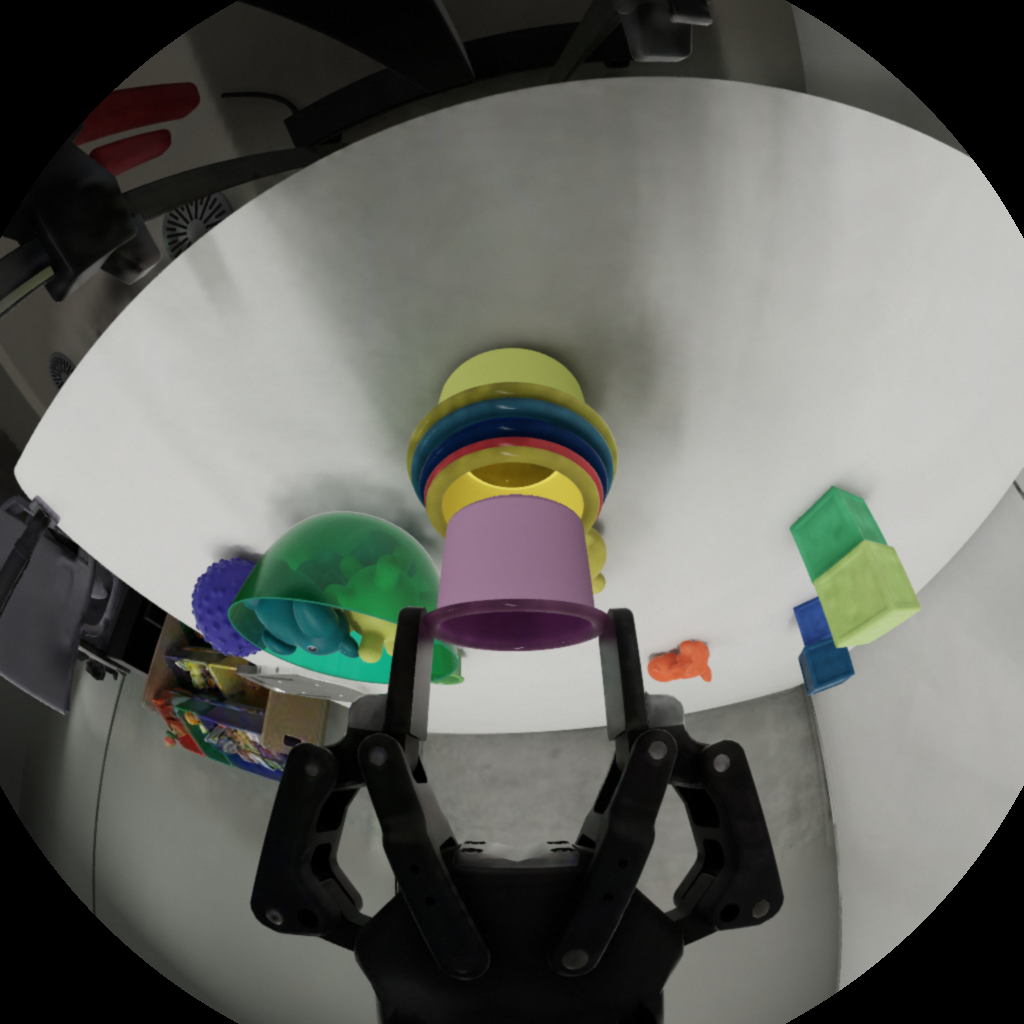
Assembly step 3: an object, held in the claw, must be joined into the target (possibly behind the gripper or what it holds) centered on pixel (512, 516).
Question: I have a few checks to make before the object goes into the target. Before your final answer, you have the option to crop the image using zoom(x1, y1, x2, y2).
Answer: zoom(360, 330, 680, 650)
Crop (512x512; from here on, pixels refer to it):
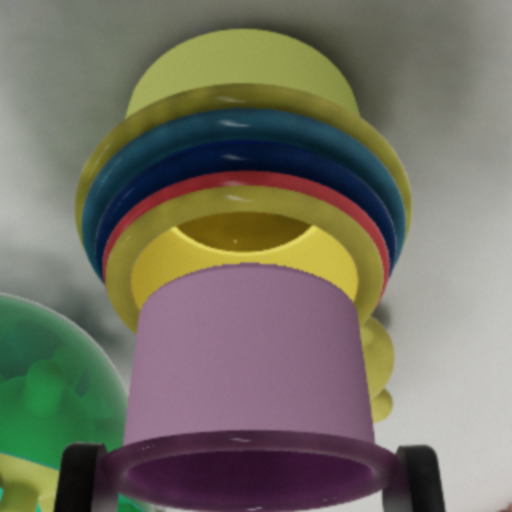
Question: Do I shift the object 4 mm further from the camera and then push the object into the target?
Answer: Not yet. Tilt the object's rear end 8 degrees nearer to the camera, pivoting on its leading end. Then make that move, and push it straight in.
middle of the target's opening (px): (244, 297)
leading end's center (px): (248, 316)
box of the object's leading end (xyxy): [144, 258, 352, 359]
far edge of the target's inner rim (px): (245, 361)
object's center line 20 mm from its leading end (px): (248, 400)
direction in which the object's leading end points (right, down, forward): [0.00, -0.86, 0.51]
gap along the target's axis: 9 mm
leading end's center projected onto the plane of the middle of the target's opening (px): (247, 286)
